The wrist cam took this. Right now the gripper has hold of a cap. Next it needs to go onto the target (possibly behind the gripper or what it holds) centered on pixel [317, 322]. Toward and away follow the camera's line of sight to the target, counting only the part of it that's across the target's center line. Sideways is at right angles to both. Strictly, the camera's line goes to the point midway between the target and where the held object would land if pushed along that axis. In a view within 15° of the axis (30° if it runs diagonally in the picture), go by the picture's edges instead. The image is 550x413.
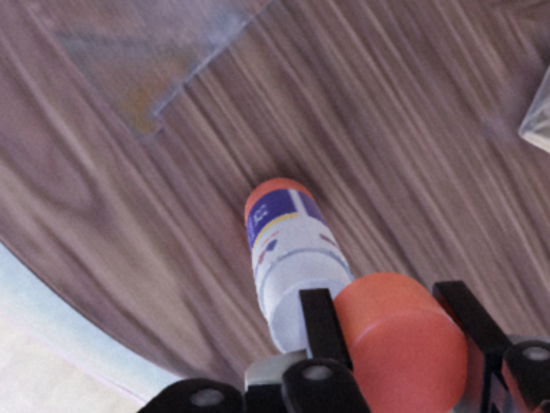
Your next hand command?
Swing the cap's tail end 4° away from the viewer, pivoting on its leading end. Shift the cap 13 mm to the left and 1 mm away from the viewer. Then slide it straight on.
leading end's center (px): [381, 328]
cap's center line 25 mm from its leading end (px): [407, 373]
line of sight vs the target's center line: 26°
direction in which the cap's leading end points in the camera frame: [-0.05, -0.14, 0.99]
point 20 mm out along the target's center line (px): [329, 359]
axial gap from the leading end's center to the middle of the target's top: 18 mm
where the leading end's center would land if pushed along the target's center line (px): [365, 297]
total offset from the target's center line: 13 mm
